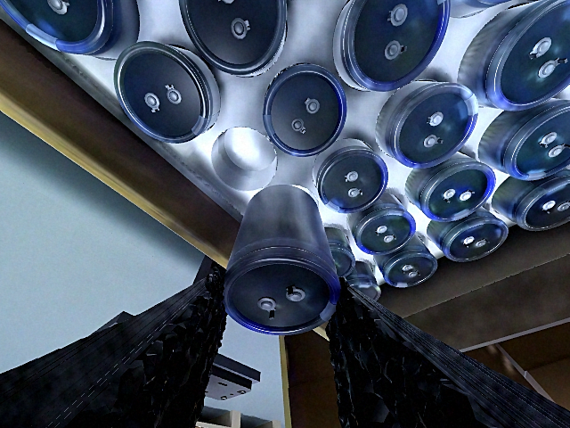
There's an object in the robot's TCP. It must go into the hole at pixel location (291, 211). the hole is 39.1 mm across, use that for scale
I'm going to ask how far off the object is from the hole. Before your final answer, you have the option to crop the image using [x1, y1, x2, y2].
[130, 120, 400, 390]
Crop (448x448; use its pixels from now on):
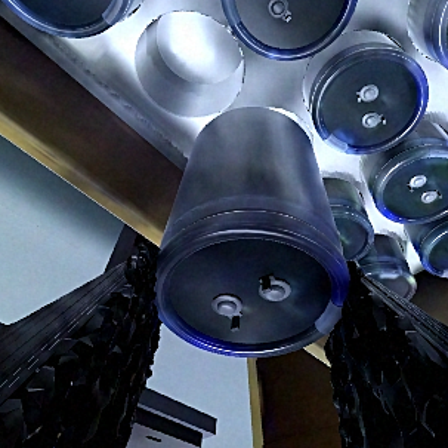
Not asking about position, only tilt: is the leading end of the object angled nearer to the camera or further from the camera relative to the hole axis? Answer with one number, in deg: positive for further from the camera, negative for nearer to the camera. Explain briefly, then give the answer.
If it were straight, the object would be seen about 35° from end-on
It's seen about 31° from end-on
Its tail end leans 35 - 31 = 4° nearer to the camera, so its leading end points further from the camera
So: 4
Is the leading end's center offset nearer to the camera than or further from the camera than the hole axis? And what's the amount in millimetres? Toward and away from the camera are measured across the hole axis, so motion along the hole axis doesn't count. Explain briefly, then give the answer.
Leading end at [253, 162], hole at [267, 150]
Gap along the axis ≈ 33.4 mm
Pushed straight in, it lands at [253, 113]
Its miss has a component of 37.8 px nearer to the camera
Scale that way ≈ 2.13 px/mm
Offset = 37.8 / 2.13 = 17.7 mm
So: Nearer, 17.7 mm
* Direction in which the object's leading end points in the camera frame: [0.00, -0.51, 0.86]
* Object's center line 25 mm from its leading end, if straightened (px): [253, 219]
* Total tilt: 4 degrees
